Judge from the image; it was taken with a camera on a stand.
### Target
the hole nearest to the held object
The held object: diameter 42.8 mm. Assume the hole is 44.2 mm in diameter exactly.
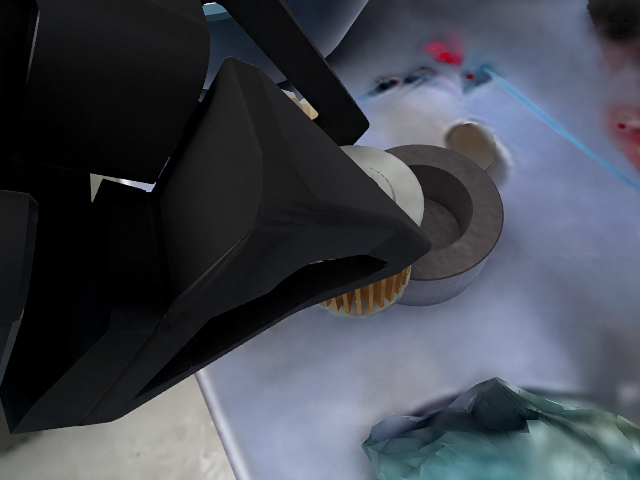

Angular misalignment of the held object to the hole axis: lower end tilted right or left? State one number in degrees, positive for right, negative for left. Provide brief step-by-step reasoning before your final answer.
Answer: Lower end at [355, 266]
10 mm back along its center line: [354, 256]
If it were straight, that would be at [354, 255]
The difference has a component of 0.1 px left
At about 2.66 px/mm, that's 0.1 / 2.66 = 0.0 mm
Its back end leans asin(0.0 / 10) = 0° that way
Final answer: 0

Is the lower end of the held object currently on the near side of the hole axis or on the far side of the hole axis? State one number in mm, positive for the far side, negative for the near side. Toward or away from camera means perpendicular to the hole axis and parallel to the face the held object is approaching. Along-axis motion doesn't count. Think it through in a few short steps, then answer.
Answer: Lower end at [355, 266], hole at [419, 205]
Gap along the axis ≈ 2.2 mm
Pushed straight in, it lands at [355, 268]
Its miss has a component of 68.1 px to the near side
Scale that way ≈ 2.11 px/mm
Offset = 68.1 / 2.11 = 32.3 mm
Final answer: -32.3
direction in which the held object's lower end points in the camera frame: [0.11, 0.46, 0.88]
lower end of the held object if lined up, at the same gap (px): [419, 202]
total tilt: 1°
